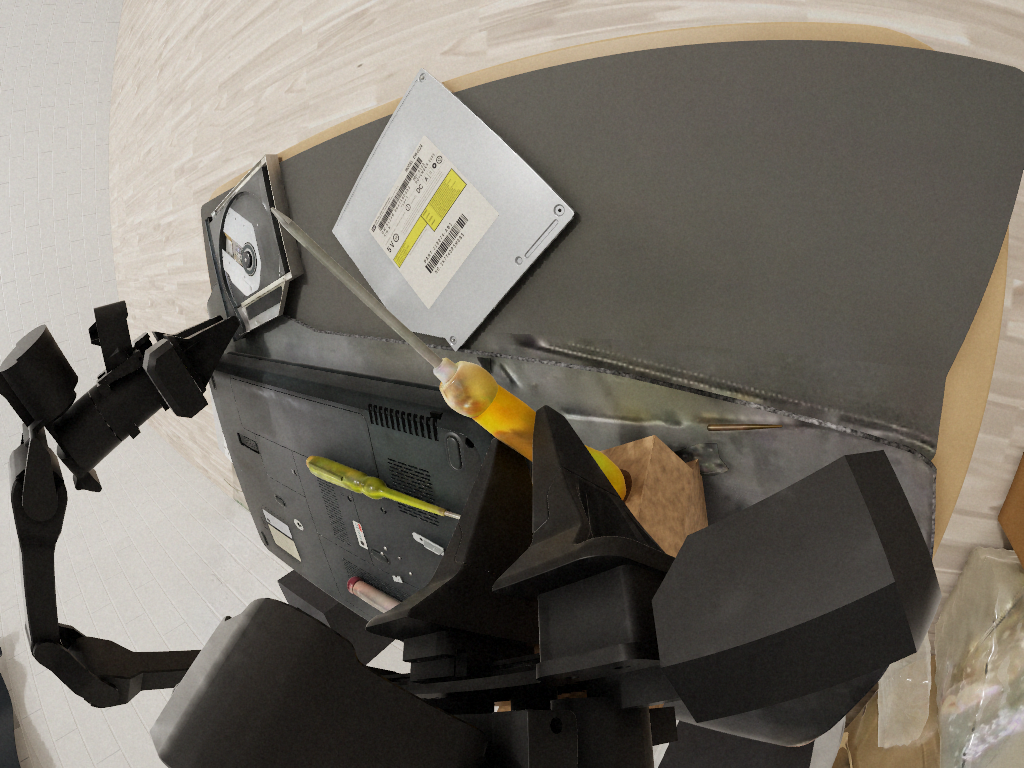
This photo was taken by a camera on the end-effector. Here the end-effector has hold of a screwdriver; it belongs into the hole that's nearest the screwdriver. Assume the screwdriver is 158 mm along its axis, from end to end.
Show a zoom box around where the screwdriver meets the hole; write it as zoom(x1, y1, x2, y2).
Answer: zoom(480, 360, 700, 580)
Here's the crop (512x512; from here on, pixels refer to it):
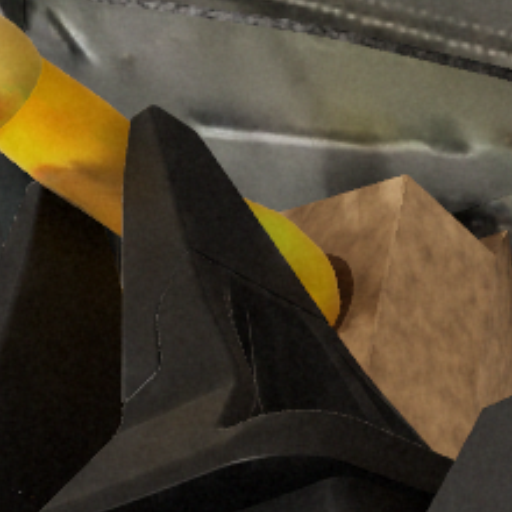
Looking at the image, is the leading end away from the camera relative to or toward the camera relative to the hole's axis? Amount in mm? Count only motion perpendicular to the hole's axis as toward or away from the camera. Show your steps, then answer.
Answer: Leading end at (313, 318), hole at (300, 309)
Gap along the axis ≈ 2.0 mm
Pushed straight in, it lands at (320, 324)
Its miss has a component of 24.4 px toward the camera
Scale that way ≈ 3.59 px/mm
Offset = 24.4 / 3.59 = 6.8 mm
Answer: toward, 6.8 mm
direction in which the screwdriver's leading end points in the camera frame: [0.73, 0.59, 0.35]
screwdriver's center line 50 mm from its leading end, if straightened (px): (97, 158)
